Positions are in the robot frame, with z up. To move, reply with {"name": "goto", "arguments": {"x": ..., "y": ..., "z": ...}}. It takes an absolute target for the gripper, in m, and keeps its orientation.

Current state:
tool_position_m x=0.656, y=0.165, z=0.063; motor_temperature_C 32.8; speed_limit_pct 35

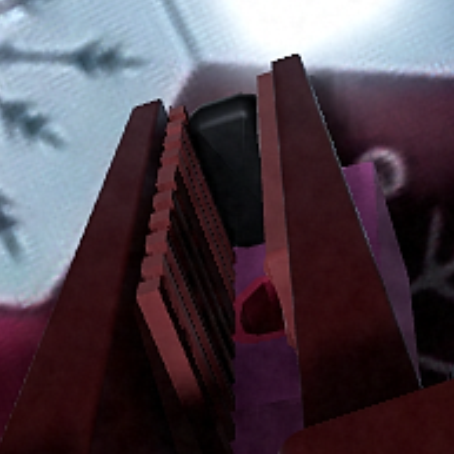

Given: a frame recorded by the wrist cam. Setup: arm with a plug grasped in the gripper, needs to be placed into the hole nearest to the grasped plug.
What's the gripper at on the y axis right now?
0.165 m
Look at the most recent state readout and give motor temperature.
32.8 C
